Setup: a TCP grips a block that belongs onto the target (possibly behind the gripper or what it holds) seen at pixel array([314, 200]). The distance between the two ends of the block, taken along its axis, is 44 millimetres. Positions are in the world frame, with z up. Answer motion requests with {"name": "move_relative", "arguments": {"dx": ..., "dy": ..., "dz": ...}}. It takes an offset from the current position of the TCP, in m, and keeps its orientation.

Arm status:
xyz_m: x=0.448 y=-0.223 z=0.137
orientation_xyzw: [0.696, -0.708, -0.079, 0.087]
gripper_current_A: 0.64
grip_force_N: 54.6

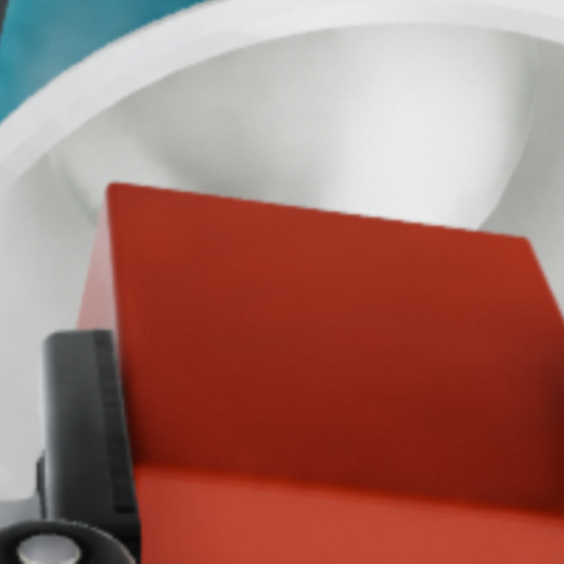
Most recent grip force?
54.6 N
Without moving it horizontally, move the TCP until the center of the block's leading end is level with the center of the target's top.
{"name": "move_relative", "arguments": {"dx": 0.000, "dy": 0.000, "dz": -0.032}}
